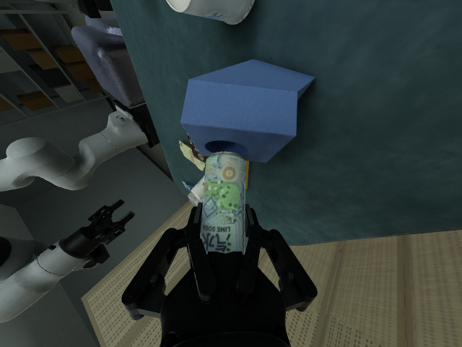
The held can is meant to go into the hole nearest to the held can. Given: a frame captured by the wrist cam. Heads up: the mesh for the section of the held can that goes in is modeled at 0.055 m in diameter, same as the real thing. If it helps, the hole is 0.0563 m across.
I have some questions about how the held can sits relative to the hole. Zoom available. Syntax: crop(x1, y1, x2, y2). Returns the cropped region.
crop(160, 130, 320, 290)
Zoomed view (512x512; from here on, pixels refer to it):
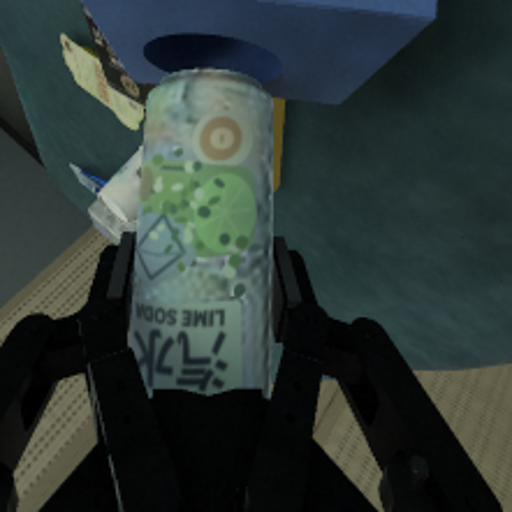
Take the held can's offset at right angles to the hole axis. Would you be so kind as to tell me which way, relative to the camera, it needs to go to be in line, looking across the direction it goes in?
Toward the camera
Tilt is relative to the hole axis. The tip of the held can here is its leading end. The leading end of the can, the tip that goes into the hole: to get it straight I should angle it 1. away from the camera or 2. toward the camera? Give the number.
2
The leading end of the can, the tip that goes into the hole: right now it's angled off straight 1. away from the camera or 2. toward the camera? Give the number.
1
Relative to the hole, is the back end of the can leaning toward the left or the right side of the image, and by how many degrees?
Toward the right side, 4.4 degrees
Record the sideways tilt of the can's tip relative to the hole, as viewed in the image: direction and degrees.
Left, 4.4°
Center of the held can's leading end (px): (211, 85)
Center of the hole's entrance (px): (213, 63)
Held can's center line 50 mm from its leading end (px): (206, 199)
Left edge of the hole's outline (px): (143, 53)
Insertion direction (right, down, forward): [0.11, -0.98, 0.17]
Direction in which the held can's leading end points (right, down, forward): [0.03, -0.98, 0.21]
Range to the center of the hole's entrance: 17.6 cm
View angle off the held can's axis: 71.1°
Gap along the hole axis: 4.2 mm
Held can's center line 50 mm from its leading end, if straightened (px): (197, 199)
